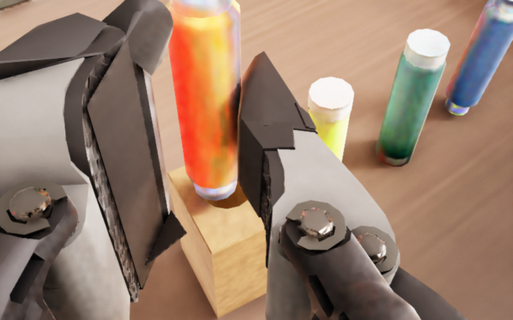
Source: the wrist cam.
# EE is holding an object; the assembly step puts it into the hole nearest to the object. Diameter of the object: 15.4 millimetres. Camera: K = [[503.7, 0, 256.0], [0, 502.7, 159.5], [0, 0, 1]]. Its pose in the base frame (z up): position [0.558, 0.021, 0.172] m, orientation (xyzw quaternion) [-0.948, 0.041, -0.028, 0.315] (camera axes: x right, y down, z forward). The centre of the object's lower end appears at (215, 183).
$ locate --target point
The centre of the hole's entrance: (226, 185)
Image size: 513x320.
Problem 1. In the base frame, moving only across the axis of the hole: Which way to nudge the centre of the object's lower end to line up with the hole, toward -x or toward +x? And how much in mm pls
3.1 mm +x
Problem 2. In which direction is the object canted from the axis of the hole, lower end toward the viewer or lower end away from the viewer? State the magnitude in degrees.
5° toward
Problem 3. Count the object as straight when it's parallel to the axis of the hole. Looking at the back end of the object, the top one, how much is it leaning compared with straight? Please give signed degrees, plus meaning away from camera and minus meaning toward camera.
+5°
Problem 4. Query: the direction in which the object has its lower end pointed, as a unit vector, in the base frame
[0.01, -0.09, -1.00]
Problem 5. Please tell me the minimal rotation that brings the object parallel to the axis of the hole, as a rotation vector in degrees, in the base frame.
[5, 0, 0]
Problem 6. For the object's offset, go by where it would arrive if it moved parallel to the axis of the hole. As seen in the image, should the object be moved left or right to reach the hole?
Right
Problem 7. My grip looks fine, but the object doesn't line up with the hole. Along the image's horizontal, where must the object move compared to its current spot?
To the right of it.
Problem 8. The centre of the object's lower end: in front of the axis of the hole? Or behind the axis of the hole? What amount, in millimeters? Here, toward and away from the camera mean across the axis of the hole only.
3.1 mm in front
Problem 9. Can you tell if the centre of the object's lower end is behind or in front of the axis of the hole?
in front
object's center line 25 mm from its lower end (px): (210, 118)
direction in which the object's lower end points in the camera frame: [-0.01, 0.67, 0.74]
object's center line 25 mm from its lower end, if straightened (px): (211, 125)
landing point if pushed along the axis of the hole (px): (216, 194)
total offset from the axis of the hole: 4.4 mm
